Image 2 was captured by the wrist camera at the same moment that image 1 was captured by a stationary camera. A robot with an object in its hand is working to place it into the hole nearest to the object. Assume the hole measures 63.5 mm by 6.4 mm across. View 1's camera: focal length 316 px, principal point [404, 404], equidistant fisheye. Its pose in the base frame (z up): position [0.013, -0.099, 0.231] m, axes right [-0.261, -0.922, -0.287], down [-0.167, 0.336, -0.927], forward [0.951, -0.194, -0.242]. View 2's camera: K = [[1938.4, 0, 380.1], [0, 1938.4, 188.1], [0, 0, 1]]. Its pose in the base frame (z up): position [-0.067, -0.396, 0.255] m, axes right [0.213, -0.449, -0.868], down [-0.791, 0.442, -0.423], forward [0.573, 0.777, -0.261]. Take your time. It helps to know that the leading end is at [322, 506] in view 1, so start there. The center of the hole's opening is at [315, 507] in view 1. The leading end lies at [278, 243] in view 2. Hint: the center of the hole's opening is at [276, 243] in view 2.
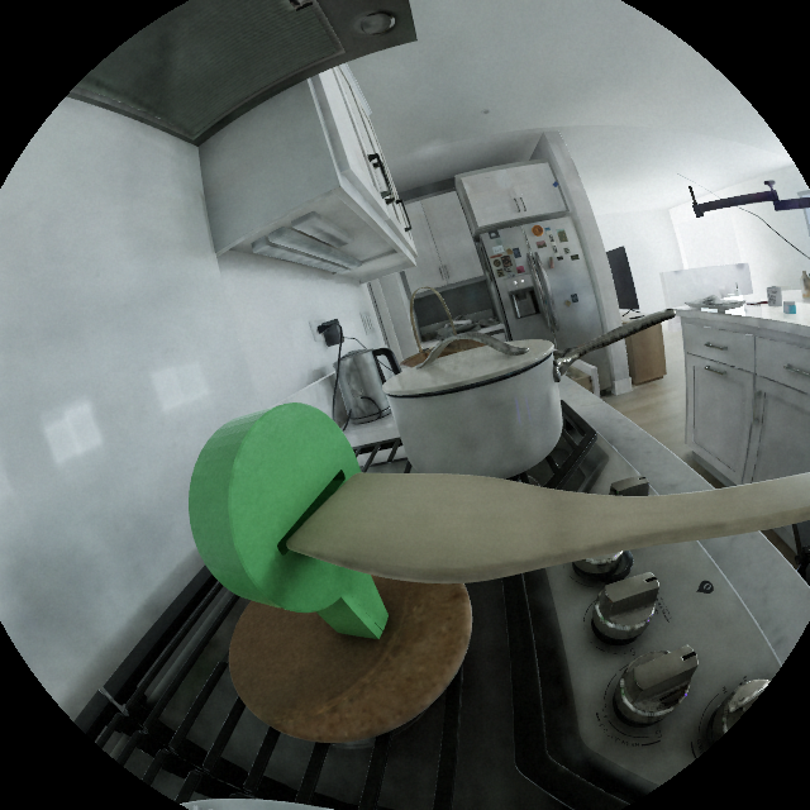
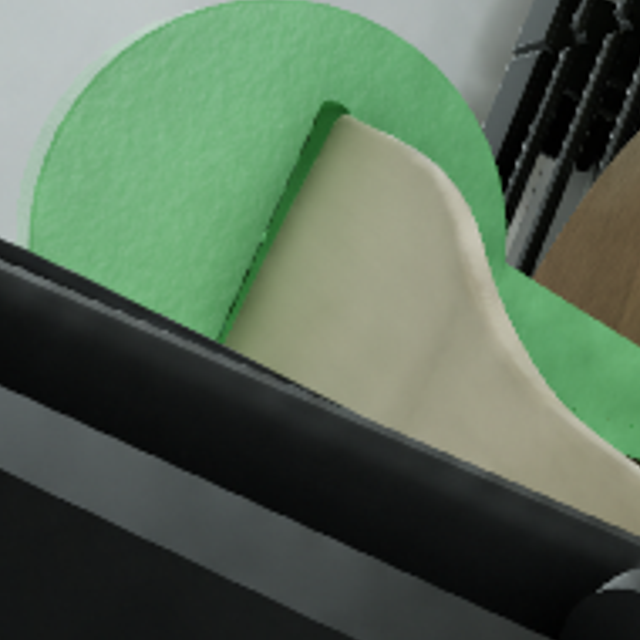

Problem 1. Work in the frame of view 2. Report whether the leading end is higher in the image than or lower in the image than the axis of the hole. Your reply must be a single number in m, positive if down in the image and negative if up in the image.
-0.0003
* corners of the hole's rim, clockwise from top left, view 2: [325, 96], [352, 109], [226, 391], [198, 379]
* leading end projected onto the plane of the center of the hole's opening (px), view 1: [315, 506]
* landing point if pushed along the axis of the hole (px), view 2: [273, 242]
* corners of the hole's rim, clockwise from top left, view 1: [341, 468], [346, 478], [283, 557], [275, 545]
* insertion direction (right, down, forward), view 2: [-0.27, -0.05, 0.96]
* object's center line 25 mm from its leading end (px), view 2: [311, 274]
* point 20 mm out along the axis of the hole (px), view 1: [351, 505]
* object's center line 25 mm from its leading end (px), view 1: [368, 513]
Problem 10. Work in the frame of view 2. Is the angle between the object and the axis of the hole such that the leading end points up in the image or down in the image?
up
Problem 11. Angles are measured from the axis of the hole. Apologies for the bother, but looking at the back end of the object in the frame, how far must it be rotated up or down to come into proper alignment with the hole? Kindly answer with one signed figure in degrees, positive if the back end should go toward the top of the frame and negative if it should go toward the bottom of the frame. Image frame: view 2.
+9°
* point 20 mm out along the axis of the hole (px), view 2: [297, 251]
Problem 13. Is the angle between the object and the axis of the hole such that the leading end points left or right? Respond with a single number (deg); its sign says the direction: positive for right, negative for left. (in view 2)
-3
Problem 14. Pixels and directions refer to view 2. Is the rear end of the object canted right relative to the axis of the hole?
yes
